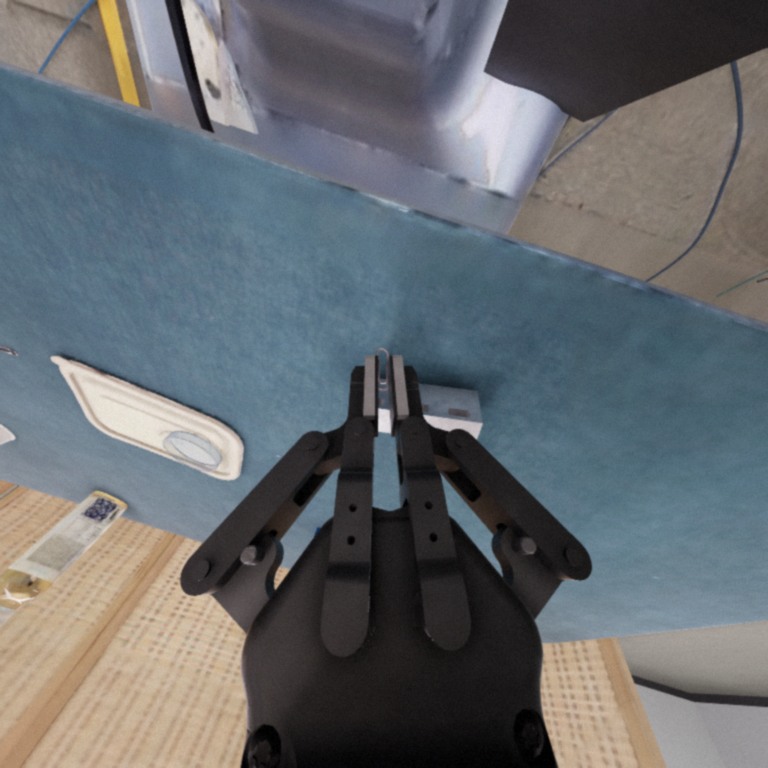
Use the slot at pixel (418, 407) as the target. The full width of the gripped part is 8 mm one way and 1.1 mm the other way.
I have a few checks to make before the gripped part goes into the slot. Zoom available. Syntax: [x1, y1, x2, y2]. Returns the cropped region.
[310, 300, 460, 450]
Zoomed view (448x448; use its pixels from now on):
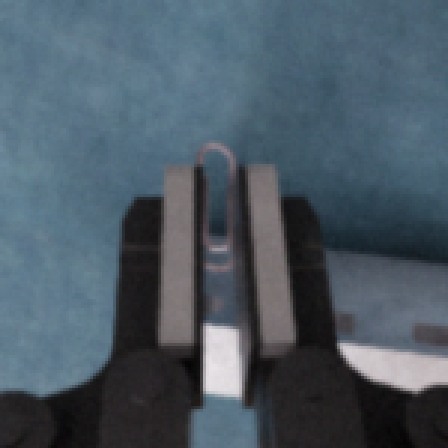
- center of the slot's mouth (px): [325, 319]
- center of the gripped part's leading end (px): [216, 270]
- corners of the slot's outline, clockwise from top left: [295, 305], [357, 313], [355, 334], [292, 325]
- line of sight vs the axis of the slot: 46.6°
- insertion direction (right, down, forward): [-0.01, 0.78, 0.63]
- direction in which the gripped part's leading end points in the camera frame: [-0.01, 0.81, 0.59]
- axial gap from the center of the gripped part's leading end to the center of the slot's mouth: 14 mm
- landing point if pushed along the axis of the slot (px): [216, 322]
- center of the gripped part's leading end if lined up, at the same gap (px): [332, 267]

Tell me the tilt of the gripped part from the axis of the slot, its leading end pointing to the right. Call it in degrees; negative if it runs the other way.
0.3

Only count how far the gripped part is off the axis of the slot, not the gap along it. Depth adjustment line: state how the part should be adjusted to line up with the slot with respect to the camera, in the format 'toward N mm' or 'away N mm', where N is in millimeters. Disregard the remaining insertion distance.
away 3 mm

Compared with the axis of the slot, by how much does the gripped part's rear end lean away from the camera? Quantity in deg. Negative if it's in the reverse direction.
2.9

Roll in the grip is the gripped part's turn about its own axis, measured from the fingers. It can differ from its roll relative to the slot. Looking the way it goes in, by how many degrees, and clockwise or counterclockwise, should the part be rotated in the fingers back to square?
It should be rotated 12.7° counterclockwise back to square.

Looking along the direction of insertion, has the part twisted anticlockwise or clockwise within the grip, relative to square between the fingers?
clockwise
